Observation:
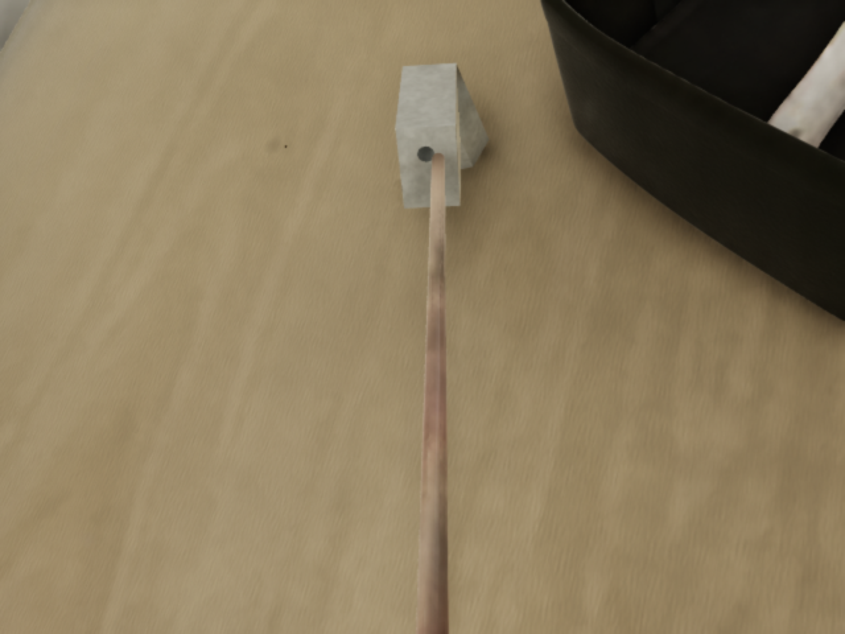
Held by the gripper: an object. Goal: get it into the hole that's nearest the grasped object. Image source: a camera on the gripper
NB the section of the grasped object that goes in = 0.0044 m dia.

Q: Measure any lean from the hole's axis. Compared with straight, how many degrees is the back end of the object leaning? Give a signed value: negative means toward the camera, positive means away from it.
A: +8°

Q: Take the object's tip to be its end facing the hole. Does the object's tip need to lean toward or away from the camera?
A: It needs to lean away from the camera.

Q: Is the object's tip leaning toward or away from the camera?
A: It's leaning toward the camera.

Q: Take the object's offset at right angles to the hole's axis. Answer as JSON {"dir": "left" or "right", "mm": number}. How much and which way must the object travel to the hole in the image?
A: {"dir": "left", "mm": 3.9}
